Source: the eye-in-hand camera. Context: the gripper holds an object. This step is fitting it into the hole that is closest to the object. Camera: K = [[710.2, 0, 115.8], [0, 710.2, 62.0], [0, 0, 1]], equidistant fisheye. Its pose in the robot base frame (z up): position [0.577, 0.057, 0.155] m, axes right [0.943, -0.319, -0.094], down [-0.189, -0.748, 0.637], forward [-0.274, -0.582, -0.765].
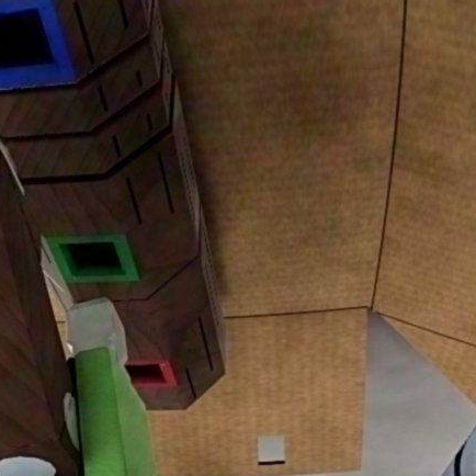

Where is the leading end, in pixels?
(94, 310)
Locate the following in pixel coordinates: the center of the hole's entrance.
(93, 259)
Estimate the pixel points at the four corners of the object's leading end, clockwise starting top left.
(69, 303), (107, 293), (118, 317), (81, 326)
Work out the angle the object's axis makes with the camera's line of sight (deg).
50
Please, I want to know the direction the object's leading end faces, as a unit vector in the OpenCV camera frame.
[-0.08, -0.49, 0.87]
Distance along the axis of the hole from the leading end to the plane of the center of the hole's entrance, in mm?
13 mm
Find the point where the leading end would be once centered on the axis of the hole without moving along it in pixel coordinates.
(87, 302)
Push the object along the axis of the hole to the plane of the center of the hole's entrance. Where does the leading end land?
(100, 267)
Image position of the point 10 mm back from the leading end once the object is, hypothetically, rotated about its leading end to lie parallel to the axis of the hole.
(89, 344)
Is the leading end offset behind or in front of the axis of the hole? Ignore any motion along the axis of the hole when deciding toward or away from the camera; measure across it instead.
Behind
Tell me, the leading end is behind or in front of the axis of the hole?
Behind
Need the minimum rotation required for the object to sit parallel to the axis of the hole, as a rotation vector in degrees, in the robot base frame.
[6, -13, 0]
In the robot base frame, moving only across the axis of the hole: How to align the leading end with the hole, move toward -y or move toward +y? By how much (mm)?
4 mm +y
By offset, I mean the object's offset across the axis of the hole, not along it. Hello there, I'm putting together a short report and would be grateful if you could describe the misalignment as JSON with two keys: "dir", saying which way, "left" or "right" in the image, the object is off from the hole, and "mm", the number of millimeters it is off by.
{"dir": "right", "mm": 2}
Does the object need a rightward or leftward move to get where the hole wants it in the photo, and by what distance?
Leftward, 2 mm
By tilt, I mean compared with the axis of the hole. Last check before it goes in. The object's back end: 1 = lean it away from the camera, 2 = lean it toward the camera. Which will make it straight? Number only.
1
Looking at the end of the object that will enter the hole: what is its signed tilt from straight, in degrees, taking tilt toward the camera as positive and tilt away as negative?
-11°
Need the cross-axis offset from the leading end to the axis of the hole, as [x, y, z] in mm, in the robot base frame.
[-0.5, 3.9, 0.0]
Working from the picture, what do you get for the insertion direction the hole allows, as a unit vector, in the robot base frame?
[0.00, 0.00, -1.00]
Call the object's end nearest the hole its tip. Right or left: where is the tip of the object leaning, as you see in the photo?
left
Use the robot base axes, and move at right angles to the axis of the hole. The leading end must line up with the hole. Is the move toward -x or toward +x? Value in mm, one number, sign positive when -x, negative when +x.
0
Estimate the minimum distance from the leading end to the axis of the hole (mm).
4
